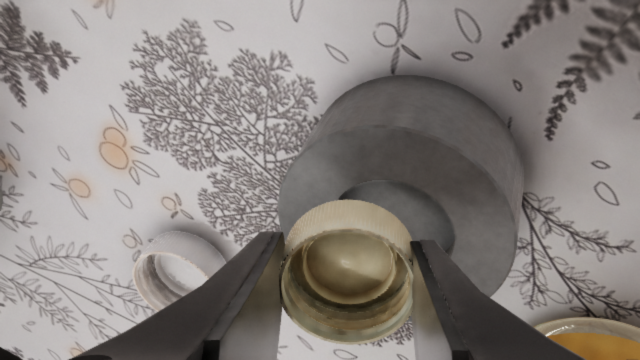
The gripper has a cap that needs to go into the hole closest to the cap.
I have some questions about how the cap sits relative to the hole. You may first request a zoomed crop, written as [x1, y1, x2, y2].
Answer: [220, 70, 510, 360]
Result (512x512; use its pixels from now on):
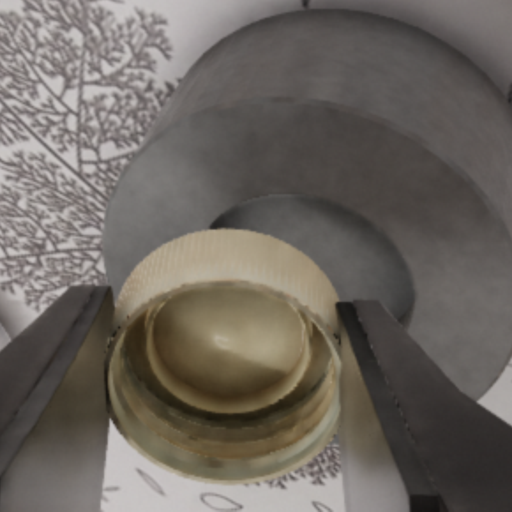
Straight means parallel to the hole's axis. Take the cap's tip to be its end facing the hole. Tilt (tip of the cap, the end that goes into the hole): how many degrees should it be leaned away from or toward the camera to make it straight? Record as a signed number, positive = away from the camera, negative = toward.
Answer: -10.4°
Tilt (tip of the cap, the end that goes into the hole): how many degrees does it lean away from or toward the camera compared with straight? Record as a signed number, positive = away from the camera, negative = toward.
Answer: 10.4°
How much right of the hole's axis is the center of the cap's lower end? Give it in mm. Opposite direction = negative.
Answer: -7.4
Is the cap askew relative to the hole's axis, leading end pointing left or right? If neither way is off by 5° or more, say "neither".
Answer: left
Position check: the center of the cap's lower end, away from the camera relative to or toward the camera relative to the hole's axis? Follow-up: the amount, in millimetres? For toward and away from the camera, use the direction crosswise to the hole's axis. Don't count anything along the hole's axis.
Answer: toward, 4.9 mm
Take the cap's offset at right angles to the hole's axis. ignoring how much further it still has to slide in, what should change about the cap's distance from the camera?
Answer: make it farther
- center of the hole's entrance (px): [301, 288]
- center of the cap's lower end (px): [228, 328]
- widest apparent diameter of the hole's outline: 225 px
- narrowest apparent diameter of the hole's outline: 173 px
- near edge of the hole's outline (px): [336, 203]
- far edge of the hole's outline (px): [270, 364]
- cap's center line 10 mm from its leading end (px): [226, 372]
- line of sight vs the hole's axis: 39.1°
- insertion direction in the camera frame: [0.30, -0.53, 0.79]
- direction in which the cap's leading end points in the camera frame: [0.07, -0.45, 0.89]
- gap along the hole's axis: 19.4 mm
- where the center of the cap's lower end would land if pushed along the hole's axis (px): [263, 244]
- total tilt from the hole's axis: 15.1°
